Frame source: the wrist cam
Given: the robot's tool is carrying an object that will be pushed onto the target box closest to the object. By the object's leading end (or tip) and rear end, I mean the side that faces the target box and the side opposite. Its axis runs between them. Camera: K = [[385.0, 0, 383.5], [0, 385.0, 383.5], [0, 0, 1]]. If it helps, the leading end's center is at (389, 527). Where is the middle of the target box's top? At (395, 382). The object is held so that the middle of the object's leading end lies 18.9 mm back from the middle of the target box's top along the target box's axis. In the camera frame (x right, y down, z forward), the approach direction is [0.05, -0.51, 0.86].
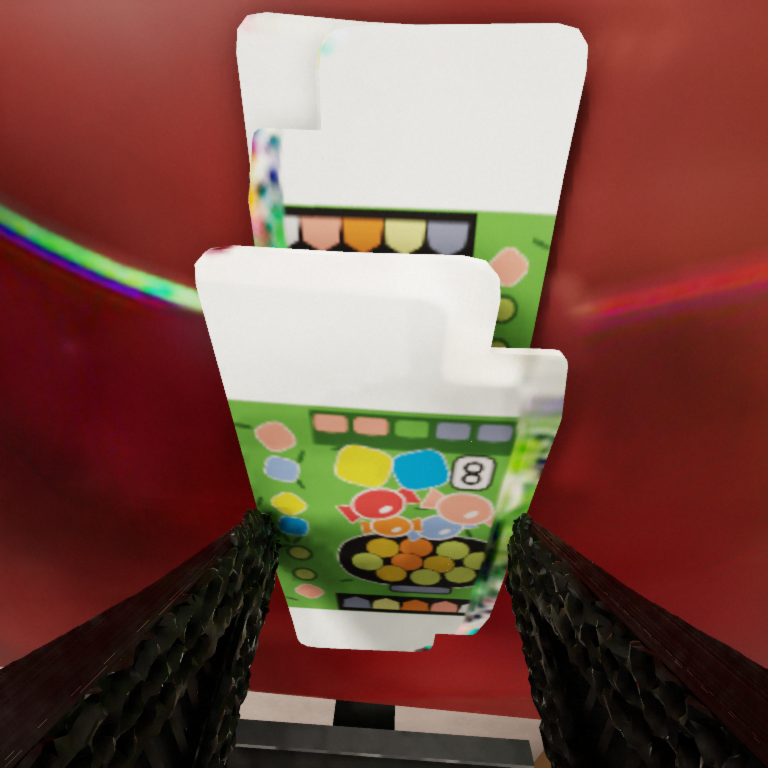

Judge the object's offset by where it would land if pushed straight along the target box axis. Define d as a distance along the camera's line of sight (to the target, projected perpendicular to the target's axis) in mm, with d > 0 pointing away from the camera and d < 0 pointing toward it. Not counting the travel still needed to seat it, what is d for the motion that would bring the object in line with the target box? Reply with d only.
-30.0
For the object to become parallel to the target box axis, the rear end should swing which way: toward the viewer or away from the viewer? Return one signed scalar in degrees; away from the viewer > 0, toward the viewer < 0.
-5
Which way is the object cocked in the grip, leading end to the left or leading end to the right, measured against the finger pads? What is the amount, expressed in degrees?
Unclear from this view: probably between 3° left and 26° right. I'd look again from closer, or from another side.
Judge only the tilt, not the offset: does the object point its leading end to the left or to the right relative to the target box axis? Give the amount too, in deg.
Left, 1°
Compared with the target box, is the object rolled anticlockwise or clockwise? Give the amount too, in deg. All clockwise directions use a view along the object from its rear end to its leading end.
0°
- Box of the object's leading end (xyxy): [210, 248, 557, 644]
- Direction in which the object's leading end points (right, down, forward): [0.04, -0.58, 0.82]
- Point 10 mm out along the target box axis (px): (394, 404)
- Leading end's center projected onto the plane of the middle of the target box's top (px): (391, 472)
